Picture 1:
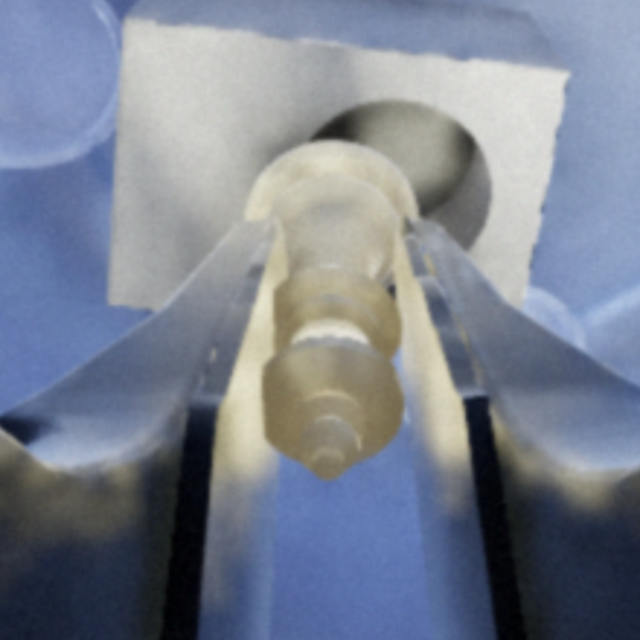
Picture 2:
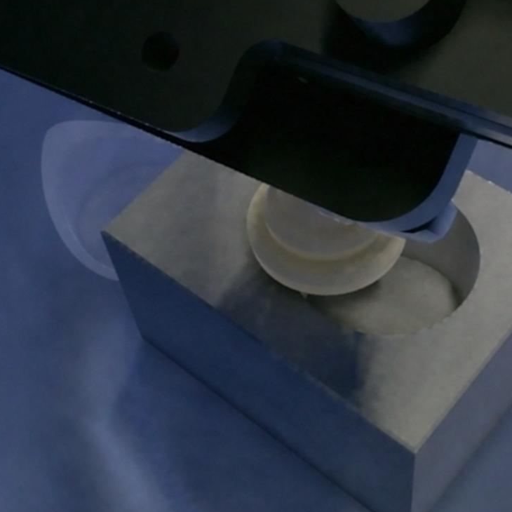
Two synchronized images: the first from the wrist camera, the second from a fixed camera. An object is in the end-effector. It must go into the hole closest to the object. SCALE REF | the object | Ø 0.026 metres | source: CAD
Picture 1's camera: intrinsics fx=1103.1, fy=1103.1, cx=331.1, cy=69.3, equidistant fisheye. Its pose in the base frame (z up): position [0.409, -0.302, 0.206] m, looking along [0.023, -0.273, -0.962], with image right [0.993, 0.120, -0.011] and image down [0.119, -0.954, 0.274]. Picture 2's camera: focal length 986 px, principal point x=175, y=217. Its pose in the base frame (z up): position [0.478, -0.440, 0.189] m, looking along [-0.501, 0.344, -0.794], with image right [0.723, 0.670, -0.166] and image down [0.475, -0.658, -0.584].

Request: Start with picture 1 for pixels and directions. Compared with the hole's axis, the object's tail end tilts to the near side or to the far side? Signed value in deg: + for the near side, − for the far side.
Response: -1

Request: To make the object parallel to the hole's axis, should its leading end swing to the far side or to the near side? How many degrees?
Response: 1° to the far side

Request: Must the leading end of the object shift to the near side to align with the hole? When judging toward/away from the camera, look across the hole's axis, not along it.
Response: Yes

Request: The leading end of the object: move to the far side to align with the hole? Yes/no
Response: No

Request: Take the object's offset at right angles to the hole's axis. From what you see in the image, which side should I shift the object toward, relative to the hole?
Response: The right

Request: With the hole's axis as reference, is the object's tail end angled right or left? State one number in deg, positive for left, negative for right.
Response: 0
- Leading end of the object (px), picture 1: x=332, y=219
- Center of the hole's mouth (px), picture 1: x=391, y=195
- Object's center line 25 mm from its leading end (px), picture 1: x=330, y=299
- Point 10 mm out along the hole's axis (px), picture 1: x=394, y=222
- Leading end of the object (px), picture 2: x=327, y=229
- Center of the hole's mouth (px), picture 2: x=383, y=253
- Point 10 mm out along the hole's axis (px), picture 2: x=383, y=217
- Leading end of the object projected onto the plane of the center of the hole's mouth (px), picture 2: x=328, y=241
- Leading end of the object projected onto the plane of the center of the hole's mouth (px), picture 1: x=332, y=209

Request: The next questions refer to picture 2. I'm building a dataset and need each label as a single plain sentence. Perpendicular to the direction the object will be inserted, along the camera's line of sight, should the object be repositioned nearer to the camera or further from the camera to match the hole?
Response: It should be repositioned nearer to the camera.

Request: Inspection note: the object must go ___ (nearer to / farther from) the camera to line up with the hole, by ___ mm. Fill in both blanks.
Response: Nearer to, 2.7 mm

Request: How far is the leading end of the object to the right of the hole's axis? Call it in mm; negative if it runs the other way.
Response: -9.0

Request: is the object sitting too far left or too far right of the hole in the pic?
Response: too far left
